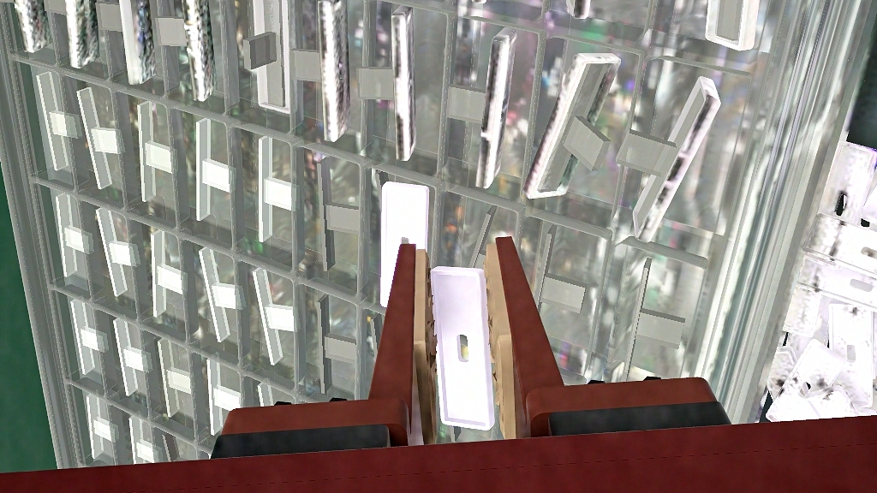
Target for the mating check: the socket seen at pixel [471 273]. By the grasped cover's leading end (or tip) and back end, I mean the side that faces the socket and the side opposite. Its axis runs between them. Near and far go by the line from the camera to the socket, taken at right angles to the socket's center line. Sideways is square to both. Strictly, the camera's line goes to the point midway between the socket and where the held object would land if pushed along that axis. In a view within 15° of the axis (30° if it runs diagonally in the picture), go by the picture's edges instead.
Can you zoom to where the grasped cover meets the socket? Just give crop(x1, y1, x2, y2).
crop(370, 110, 710, 450)
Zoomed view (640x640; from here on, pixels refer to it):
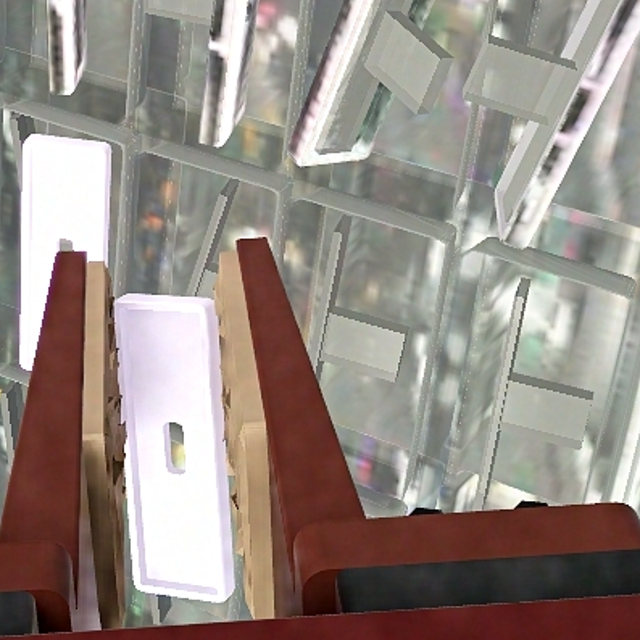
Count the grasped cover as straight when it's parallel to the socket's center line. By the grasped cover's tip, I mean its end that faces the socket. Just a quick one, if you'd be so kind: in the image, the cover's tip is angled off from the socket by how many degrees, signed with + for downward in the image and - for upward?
+3.6°
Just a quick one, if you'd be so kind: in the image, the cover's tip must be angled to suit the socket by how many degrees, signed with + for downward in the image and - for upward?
-3.6°
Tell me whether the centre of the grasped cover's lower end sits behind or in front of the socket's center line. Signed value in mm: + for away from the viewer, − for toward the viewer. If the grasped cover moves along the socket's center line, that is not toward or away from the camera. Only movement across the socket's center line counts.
-11.1
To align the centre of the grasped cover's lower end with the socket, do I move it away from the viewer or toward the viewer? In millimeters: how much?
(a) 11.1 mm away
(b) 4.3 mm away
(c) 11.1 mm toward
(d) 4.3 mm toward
a
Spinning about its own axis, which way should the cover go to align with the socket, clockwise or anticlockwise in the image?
It should go clockwise.
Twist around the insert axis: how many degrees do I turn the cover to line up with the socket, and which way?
14.1°, clockwise
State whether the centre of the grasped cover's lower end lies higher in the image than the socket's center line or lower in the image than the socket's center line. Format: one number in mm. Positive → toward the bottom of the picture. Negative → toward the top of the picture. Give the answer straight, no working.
11.6
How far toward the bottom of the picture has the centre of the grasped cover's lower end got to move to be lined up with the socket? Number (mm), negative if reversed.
-11.6
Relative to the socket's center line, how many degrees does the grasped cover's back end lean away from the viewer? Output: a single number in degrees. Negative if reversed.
-9.6
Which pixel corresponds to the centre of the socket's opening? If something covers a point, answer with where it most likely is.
[191, 306]
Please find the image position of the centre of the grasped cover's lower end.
[180, 443]
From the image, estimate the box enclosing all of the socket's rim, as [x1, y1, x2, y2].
[115, 149, 277, 456]
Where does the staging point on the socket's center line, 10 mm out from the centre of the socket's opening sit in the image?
[155, 337]
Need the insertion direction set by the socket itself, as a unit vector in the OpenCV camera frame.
[0.50, -0.39, 0.78]
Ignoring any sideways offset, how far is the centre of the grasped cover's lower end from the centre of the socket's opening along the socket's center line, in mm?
32.9 mm
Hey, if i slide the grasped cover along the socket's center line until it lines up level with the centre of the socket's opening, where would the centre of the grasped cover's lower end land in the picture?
[299, 324]
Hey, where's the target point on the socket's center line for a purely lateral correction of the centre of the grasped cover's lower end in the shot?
[63, 418]
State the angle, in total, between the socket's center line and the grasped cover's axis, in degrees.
10.3°
